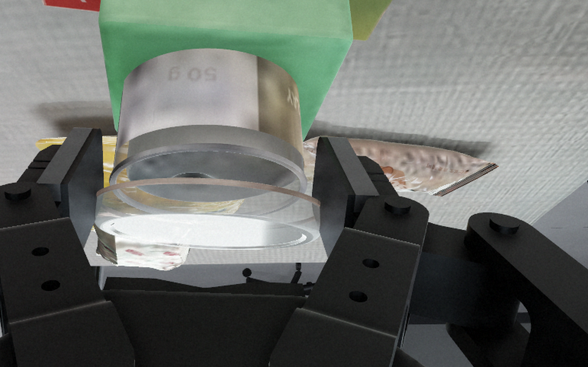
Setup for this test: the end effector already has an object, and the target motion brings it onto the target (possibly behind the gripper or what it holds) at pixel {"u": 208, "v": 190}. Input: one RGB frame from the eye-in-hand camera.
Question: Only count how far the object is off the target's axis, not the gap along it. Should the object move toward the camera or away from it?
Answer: away
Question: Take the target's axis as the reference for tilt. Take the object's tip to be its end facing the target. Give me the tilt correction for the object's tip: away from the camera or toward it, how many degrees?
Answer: Away from the camera, 8°
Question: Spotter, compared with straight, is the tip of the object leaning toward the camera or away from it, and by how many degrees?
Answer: Toward the camera, 8°
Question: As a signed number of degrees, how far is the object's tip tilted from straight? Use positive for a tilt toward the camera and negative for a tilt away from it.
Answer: +8°
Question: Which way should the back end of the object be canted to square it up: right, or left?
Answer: It should be canted right.
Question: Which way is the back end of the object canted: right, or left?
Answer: It's canted left.
